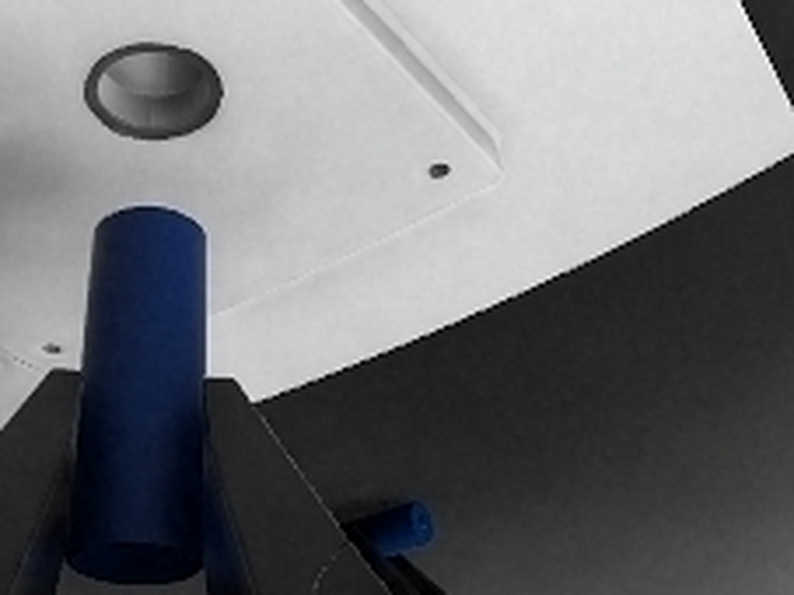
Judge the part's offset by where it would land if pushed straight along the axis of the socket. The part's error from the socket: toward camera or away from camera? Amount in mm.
Away from camera, 7 mm.
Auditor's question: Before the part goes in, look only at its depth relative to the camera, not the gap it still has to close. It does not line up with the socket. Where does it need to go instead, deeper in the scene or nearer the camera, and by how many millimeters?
Nearer the camera, 7 mm
